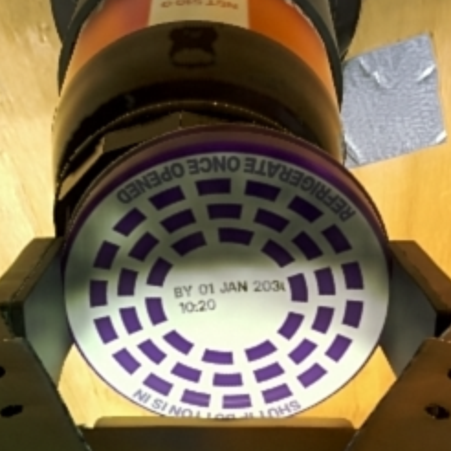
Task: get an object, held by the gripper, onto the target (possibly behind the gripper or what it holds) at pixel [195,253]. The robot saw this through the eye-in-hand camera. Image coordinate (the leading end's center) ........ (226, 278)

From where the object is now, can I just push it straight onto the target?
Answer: Not yet. Swing the object's tail end 11.1° to the far side, pivoting on its leading end. Shift the object 6.5 mm left and 0.6 mm to the near side. Then slide it straight on.
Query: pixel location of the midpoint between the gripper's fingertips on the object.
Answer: (226, 271)
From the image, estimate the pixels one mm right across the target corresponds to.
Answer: 4.8
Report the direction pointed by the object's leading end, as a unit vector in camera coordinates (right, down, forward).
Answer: [0.01, -0.51, 0.86]
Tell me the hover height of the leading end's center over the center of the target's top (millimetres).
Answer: 7.0
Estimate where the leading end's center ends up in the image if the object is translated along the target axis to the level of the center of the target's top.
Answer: (226, 256)
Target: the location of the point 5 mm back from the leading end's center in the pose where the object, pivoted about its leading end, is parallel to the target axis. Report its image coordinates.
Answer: (226, 295)
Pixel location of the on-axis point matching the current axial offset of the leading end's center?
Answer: (194, 276)
